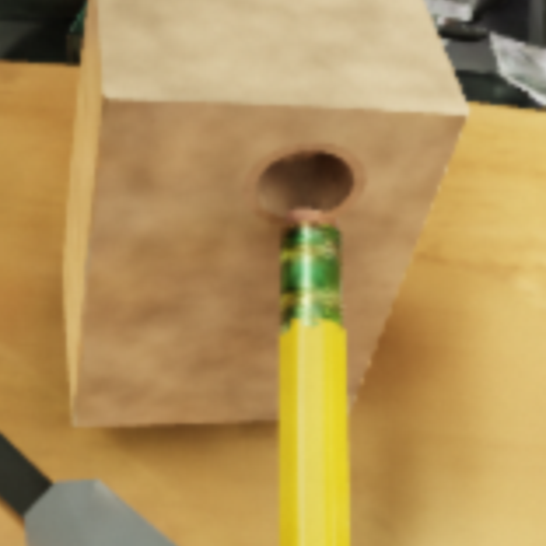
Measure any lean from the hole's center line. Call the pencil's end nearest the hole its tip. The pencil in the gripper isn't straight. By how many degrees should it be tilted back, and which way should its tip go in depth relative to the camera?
12.4°, tip away from the camera

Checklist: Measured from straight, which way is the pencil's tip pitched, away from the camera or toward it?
The tip is pitched 12.4° toward the camera.

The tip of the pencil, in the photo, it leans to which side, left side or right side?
right

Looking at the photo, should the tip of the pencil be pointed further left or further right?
It should be pointed further left.

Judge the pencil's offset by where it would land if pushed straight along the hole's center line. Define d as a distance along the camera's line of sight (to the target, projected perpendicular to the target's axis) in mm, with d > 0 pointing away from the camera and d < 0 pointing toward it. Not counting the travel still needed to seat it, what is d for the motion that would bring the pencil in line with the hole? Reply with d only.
-4.0
